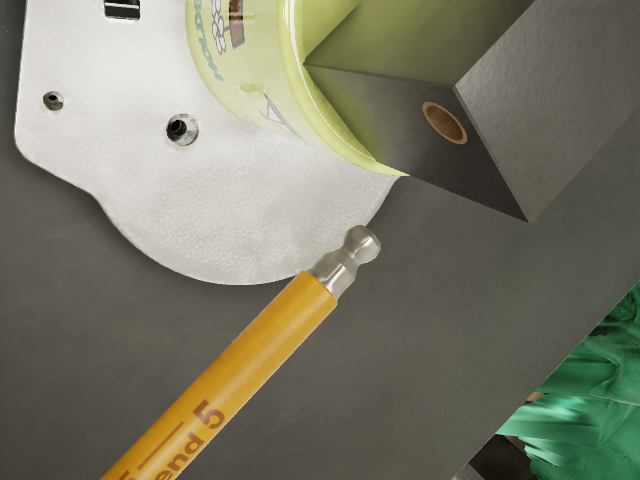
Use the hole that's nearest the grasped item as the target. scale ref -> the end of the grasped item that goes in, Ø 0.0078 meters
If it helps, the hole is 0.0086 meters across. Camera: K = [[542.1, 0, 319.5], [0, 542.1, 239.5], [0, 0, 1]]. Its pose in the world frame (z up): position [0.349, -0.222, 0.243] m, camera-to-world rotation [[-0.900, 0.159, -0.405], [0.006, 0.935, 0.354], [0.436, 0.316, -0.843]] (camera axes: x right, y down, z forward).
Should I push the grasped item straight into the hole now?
Not yet. Swing the grasped item's tail end 5° to the far side, pivoting on its leading end. Shift the grasped item 3.7 mm left and 9.3 mm to the far side. Then push it straight in.
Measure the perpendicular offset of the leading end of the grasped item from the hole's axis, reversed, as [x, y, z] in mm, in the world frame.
[-1.5, 1.7, -9.8]
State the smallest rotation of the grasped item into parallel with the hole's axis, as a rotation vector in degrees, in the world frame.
[-3, 3, 3]
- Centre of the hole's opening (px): (444, 123)
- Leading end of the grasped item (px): (369, 234)
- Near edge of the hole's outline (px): (450, 115)
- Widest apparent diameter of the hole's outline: 47 px
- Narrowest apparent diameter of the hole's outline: 19 px
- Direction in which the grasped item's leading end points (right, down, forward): [0.68, -0.71, 0.17]
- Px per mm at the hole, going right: 5.5
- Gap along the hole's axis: 25.5 mm
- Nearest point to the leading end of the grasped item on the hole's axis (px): (348, 225)
